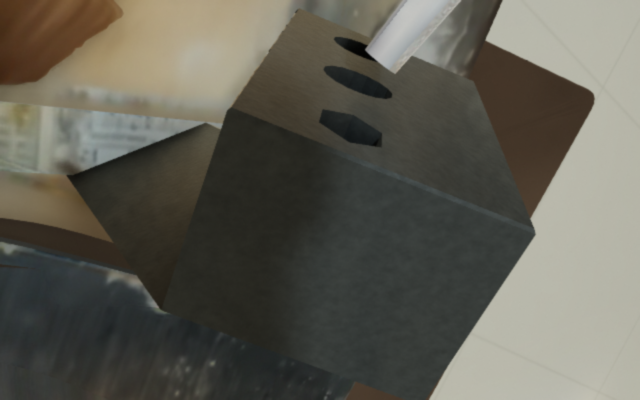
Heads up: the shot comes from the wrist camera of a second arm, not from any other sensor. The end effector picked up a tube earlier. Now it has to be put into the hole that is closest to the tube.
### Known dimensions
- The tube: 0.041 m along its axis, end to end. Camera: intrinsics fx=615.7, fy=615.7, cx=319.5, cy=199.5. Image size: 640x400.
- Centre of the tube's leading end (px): [379, 62]
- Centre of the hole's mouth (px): [358, 81]
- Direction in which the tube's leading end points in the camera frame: [-0.62, 0.70, 0.36]
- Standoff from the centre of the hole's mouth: 5 mm
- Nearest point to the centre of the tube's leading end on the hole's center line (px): [369, 55]
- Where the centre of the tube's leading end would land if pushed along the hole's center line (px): [368, 88]
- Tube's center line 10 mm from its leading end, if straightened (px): [405, 3]

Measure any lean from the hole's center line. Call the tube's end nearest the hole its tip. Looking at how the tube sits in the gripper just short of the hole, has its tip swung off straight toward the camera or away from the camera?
Its tip has swung 6° toward the camera.

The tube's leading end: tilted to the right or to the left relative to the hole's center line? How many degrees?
Left, 16°

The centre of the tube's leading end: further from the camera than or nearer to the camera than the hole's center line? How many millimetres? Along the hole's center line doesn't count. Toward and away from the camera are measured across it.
Nearer, 1 mm
